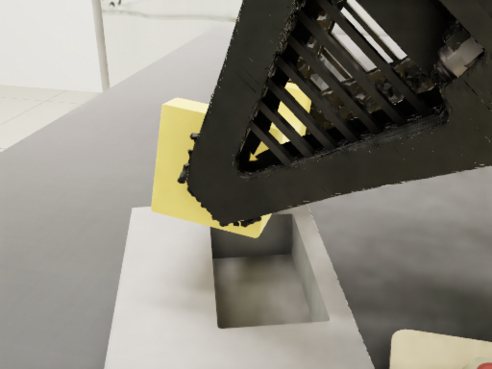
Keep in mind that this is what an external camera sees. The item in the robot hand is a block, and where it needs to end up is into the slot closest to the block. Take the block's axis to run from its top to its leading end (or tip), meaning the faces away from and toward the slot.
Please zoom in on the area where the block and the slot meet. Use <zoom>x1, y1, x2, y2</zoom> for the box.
<zoom>130, 89, 410, 369</zoom>
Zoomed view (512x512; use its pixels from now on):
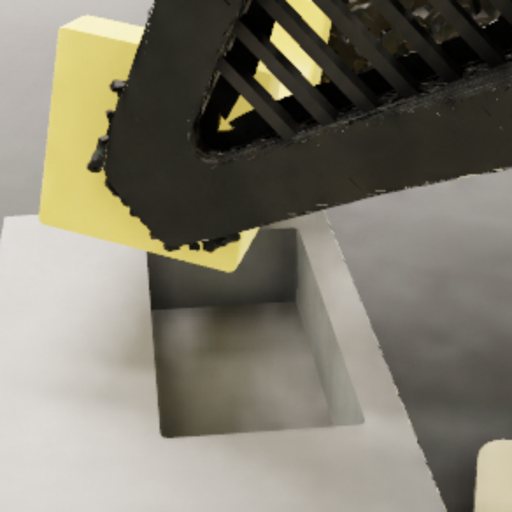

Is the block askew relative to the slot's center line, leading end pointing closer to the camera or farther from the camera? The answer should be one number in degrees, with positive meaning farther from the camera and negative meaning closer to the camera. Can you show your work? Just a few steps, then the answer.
If it were straight, the block would be seen about 64° from end-on
It's seen about 69° from end-on
Its top leans 69 - 64 = 5° farther from the camera, so its leading end points closer to the camera
Answer: -5

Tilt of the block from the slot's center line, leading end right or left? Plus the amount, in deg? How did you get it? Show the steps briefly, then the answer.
Leading end at (190, 178)
10 mm back along its center line: (200, 119)
If it were straight, that would be at (189, 120)
The difference has a component of 10.6 px right
At about 6.4 px/mm, that's 10.6 / 6.4 = 1.7 mm
Its top leans asin(1.7 / 10) = 10° that way, so its leading end points left
Answer: 10° left

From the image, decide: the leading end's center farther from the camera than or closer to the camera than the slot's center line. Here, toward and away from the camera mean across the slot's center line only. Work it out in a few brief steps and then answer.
Leading end at (190, 178), slot at (239, 316)
Gap along the axis ≈ 23.2 mm
Pushed straight in, it lands at (193, 302)
Its miss has a component of 14.9 px farther from the camera
Scale that way ≈ 3.28 px/mm
Offset = 14.9 / 3.28 = 4.5 mm
Answer: farther

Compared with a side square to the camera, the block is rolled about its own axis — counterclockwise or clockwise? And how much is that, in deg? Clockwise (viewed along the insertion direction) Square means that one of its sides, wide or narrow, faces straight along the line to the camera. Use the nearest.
12° clockwise

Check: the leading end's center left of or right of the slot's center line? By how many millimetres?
7.8 mm left

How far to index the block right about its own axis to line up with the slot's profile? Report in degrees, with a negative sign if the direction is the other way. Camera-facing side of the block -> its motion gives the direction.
20
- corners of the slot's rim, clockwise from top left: (145, 235), (297, 227), (366, 424), (160, 438)
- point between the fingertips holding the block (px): (191, 141)
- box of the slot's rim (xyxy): [145, 227, 366, 438]
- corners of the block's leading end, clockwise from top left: (35, 222), (159, 111), (307, 145), (235, 274)
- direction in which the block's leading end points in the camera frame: [-0.15, 0.92, 0.36]
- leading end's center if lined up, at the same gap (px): (240, 191)
